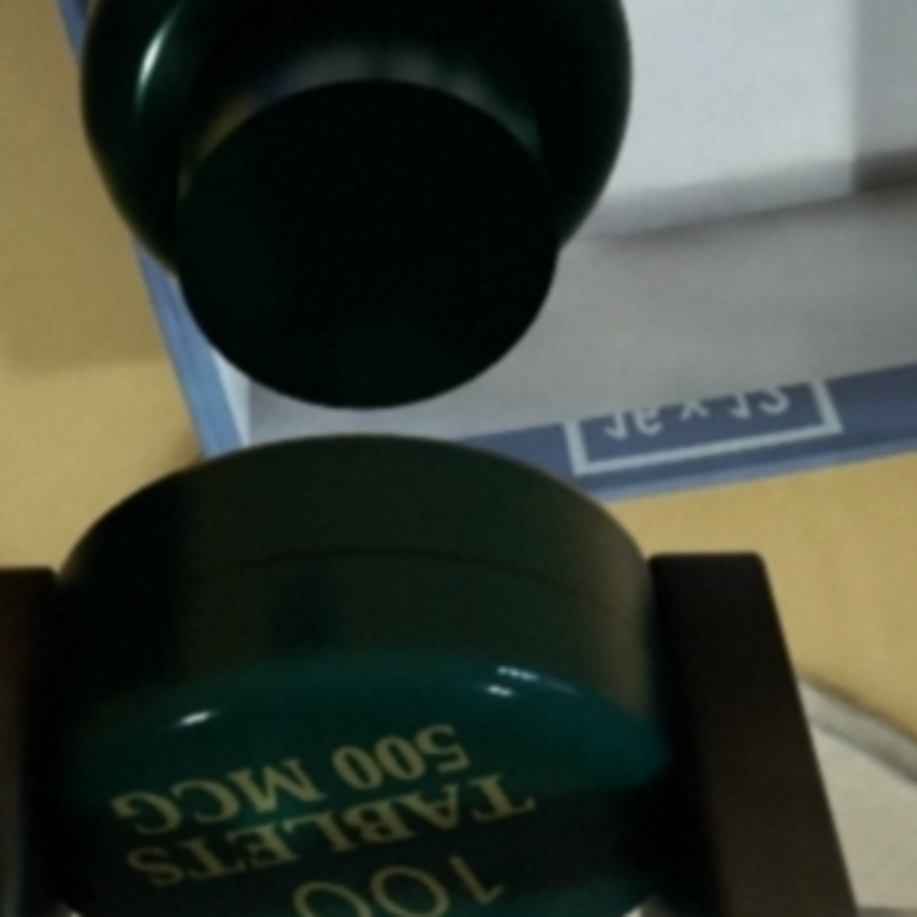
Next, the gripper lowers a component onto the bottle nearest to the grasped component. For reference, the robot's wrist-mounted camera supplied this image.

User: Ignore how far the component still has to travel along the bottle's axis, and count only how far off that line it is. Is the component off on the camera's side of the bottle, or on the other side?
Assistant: the other side

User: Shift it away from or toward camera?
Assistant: Toward

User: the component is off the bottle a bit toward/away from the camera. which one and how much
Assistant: away, 3.9 mm

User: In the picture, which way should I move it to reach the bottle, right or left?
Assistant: right

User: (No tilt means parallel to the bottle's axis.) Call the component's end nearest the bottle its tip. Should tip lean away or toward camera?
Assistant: away
